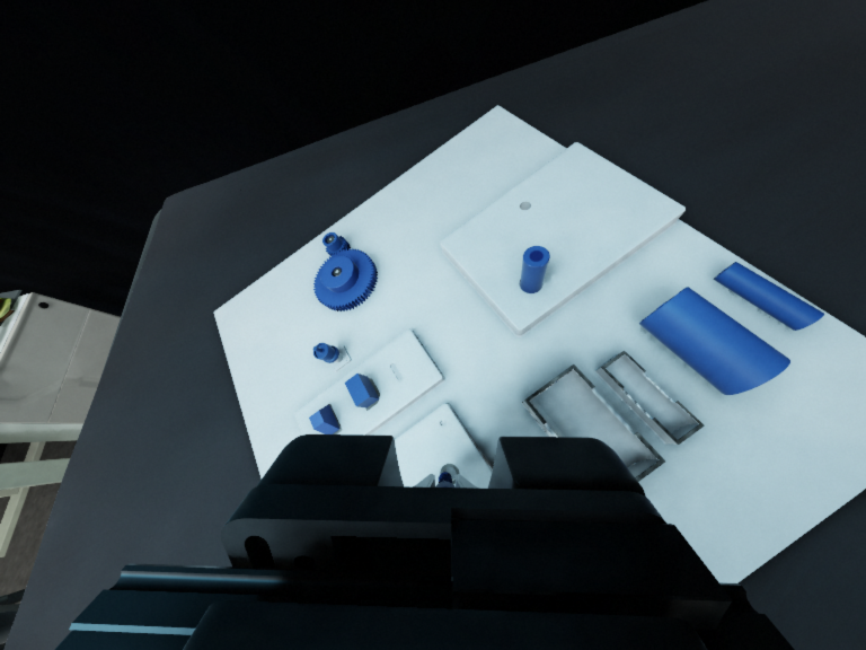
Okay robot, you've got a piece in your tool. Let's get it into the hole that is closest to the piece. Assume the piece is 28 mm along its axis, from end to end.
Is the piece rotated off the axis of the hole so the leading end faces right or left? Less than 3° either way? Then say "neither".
left

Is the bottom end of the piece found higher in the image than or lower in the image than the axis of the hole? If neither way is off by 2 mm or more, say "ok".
ok

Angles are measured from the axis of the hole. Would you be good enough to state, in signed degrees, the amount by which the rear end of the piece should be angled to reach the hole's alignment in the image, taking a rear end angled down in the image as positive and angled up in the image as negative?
-10°

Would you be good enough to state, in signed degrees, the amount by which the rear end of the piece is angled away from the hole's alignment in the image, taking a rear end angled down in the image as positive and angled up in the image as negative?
+10°

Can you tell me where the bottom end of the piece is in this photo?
x=445, y=478

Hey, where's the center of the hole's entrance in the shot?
x=449, y=474

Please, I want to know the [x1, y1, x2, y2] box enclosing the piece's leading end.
[438, 471, 452, 486]

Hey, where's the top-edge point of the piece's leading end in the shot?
x=445, y=471

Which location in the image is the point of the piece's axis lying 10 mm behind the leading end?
x=445, y=485

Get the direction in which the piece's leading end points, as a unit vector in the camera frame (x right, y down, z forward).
[0.05, 0.17, 0.98]

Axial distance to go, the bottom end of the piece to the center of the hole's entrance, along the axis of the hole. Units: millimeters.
Unclear from nearly end-on: roughly 6 to 27 mm. A side view would help.

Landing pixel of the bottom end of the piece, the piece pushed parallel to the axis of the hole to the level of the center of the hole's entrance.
x=449, y=474

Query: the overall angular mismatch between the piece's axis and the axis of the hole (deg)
15°
